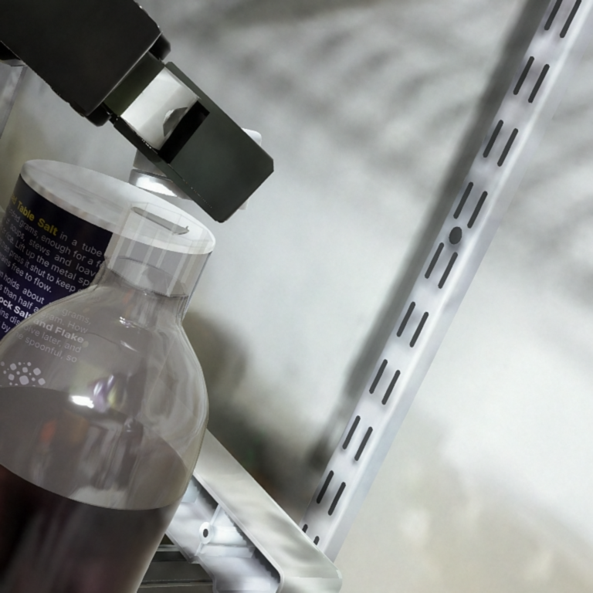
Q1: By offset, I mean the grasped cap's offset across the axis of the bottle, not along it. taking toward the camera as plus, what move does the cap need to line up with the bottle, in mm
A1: -17.3 mm
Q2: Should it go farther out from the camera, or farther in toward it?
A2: Farther out from the camera, 17.3 mm.
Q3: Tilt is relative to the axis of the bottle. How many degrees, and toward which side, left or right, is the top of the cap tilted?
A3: 10 degrees, left
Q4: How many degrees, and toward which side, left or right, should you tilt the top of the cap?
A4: 10 degrees, right
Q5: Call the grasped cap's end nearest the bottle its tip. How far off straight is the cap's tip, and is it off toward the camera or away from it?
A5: 10°, toward the camera
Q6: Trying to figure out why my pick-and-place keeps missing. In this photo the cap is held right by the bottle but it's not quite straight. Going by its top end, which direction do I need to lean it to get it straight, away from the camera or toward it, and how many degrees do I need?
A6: Toward the camera, 10°
